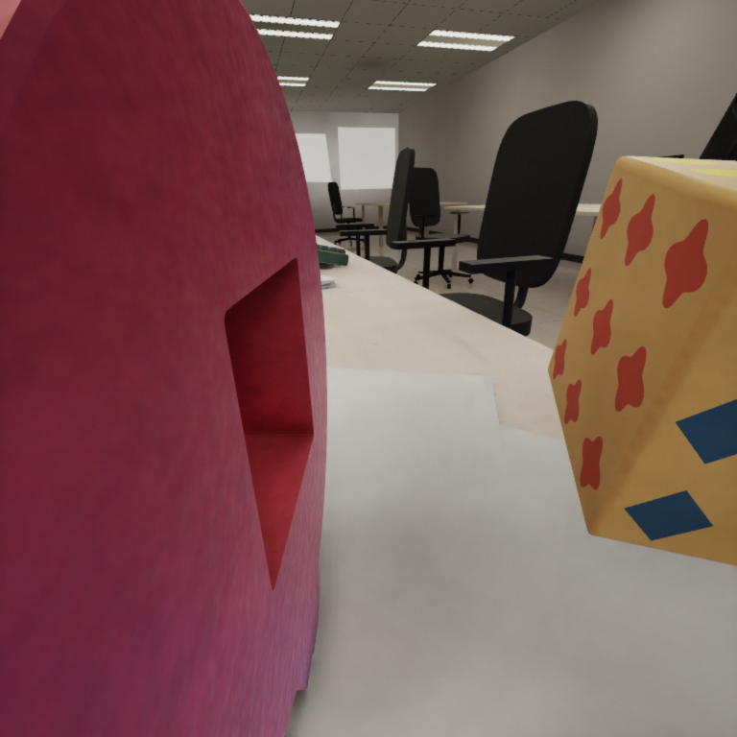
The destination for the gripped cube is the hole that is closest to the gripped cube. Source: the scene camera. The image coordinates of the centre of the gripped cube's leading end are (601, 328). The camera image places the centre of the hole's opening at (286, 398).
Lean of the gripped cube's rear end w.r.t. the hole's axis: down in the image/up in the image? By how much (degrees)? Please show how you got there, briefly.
Leading end at (601, 328)
20 mm back along its center line: (713, 341)
If it were straight, that would be at (702, 326)
The difference has a component of 16.9 px down in the image
At about 5.07 px/mm, that's 16.9 / 5.07 = 3.3 mm
Its rear end leans asin(3.3 / 20) = 9° that way, so its leading end points up in the image
=> Down, 9°
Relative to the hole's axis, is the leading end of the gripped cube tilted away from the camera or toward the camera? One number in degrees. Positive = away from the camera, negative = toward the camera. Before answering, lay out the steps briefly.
Leading end at (601, 328)
20 mm back along its center line: (713, 341)
If it were straight, that would be at (702, 326)
The difference has a component of 14.0 px toward the camera
At about 4.27 px/mm, that's 14.0 / 4.27 = 3.3 mm
Its rear end leans asin(3.3 / 20) = 9° that way, so its leading end points away from the camera
=> +9
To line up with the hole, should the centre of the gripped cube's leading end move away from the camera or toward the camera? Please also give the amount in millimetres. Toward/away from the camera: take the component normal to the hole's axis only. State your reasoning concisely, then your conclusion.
Leading end at (601, 328), hole at (286, 398)
Gap along the axis ≈ 67.5 mm
Pushed straight in, it lands at (270, 334)
Its miss has a component of 15.0 px toward the camera
Scale that way ≈ 1.12 px/mm
Offset = 15.0 / 1.12 = 13.4 mm
=> Away, 13.4 mm
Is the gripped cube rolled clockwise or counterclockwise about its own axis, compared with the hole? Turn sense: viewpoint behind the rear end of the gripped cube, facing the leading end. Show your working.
Across its leading end, its midline runs from (560, 433) to (662, 170)
Matched to the hole, that would run from (563, 445) to (652, 169)
So it's rolled about 9° counterclockwise
=> Counterclockwise
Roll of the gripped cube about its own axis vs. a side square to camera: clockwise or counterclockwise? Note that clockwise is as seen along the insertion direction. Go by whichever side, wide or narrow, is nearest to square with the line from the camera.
Counterclockwise
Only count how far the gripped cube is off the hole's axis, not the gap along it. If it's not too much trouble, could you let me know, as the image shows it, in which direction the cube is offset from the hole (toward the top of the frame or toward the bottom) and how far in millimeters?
Toward the top of the frame, 14.3 mm
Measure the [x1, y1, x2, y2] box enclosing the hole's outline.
[222, 256, 314, 595]
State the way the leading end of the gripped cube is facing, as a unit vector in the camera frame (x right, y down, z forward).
[-0.97, -0.15, 0.19]
